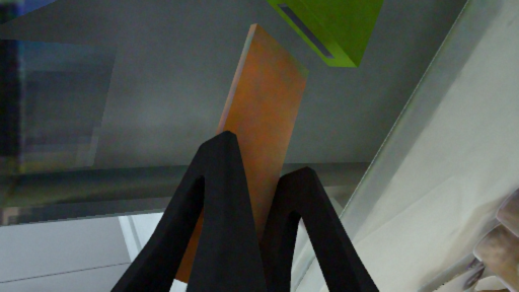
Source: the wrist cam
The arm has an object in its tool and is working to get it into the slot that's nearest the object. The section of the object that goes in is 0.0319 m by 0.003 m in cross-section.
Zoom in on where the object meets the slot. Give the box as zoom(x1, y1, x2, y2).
zoom(140, 0, 390, 250)
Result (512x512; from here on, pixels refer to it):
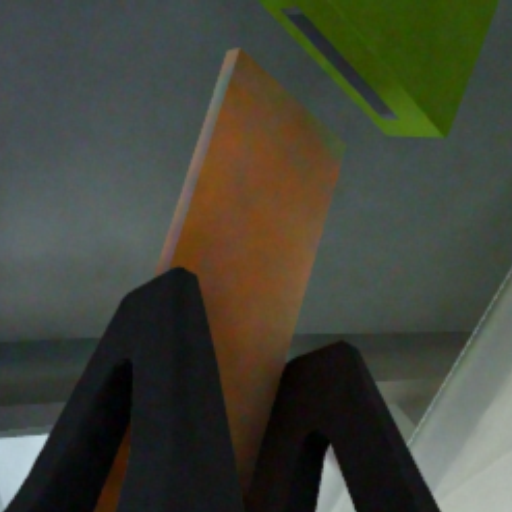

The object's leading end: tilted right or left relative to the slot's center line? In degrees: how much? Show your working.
Leading end at [291, 100]
30 mm back along its center line: [244, 253]
If it were straight, that would be at [228, 251]
The difference has a component of 15.9 px right
At about 5.81 px/mm, that's 15.9 / 5.81 = 2.7 mm
Its tail end leans asin(2.7 / 30) = 5° that way, so its leading end points left
=> left, 5 deg

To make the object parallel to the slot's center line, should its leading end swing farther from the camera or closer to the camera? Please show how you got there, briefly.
If it were straight, the object would be seen about 67° from end-on
It's seen about 62° from end-on
Its tail end leans 67 - 62 = 5° closer to the camera, so its leading end points farther from the camera
=> closer

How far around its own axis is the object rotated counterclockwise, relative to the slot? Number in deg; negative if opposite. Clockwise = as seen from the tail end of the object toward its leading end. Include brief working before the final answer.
Across its leading end, its midline runs from [233, 49] to [341, 144]
Matched to the slot, that would run from [236, 48] to [337, 144]
So it's rolled about 3° counterclockwise
=> 3
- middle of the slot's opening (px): [344, 68]
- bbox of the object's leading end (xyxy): [227, 47, 347, 145]
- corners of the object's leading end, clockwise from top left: [227, 50], [240, 47], [347, 143], [334, 145]
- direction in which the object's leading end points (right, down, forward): [0.28, -0.93, 0.24]
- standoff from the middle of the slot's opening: 10.6 mm
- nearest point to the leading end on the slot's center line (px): [323, 119]
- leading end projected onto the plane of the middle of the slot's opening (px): [312, 48]
